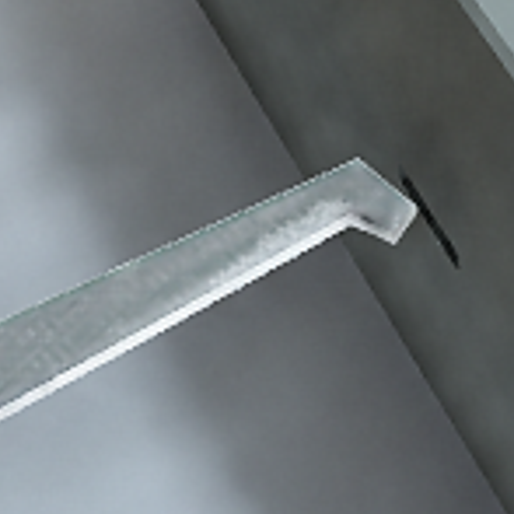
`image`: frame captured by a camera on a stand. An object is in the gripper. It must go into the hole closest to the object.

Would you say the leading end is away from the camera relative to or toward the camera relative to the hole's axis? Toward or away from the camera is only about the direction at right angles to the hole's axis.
toward
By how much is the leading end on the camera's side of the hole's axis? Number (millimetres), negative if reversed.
+7.0
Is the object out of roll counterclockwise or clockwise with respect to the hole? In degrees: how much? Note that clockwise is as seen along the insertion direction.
0 degrees
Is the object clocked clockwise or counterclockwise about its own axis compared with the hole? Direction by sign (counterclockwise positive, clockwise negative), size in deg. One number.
0
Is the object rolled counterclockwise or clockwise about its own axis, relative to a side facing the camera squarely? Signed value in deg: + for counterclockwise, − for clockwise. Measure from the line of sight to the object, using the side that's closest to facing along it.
+27
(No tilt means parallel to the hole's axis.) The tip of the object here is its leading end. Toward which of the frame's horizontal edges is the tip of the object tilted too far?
Toward the top edge
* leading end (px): [400, 184]
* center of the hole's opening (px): [428, 217]
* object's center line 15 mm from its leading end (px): [194, 296]
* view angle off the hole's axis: 77 degrees
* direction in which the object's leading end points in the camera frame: [0.86, -0.43, 0.28]
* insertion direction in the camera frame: [0.87, -0.40, 0.28]
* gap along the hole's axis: 2.3 mm
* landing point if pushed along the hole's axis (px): [430, 168]
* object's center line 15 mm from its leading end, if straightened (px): [191, 289]
